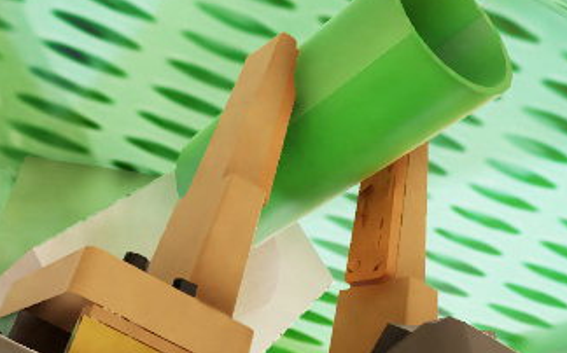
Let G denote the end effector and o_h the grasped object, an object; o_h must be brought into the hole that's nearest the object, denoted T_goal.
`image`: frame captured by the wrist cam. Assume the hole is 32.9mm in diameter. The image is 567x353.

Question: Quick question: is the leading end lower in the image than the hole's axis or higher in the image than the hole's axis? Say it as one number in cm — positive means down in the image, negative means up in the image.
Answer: -1.25

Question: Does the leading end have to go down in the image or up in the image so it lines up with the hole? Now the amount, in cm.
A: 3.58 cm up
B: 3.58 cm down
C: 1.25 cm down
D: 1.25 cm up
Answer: C

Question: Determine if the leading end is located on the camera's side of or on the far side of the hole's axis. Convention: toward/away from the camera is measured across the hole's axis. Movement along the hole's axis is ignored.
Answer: camera's side

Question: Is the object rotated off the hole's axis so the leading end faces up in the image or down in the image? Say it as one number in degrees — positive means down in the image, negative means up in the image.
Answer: 1

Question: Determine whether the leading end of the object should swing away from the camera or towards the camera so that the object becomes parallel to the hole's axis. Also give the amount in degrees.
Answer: away, 1°
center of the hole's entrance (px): (229, 248)
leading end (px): (227, 188)
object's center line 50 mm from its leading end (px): (360, 90)
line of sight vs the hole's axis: 40°
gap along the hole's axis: 1.52 cm
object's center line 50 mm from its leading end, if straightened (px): (361, 95)
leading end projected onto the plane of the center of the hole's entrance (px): (195, 211)
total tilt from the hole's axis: 1°
